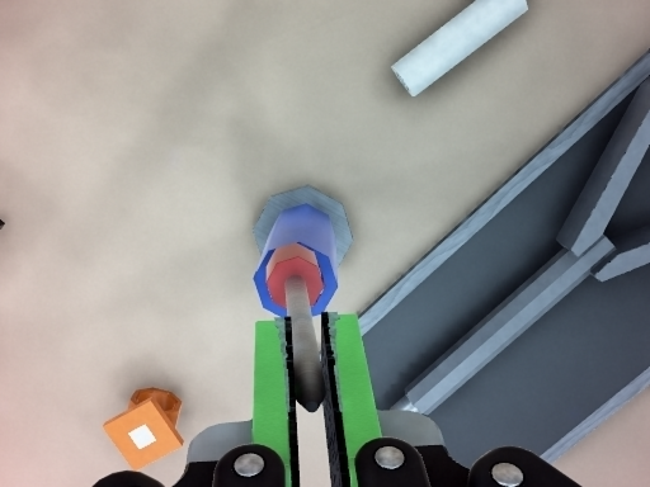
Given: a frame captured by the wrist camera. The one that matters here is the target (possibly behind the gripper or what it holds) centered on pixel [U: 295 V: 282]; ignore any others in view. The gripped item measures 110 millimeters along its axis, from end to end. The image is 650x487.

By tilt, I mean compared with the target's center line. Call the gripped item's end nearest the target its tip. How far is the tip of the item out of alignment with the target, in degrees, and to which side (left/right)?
4.7 degrees, left
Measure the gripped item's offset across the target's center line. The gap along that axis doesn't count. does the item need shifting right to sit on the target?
yes
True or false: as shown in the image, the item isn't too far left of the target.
False
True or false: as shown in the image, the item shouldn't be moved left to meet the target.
True
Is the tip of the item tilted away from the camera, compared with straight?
Yes
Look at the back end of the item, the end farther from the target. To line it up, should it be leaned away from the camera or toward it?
Away
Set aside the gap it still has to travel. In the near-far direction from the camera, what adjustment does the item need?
Move it farther from the camera.
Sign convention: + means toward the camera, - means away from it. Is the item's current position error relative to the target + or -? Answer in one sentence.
The error is +.
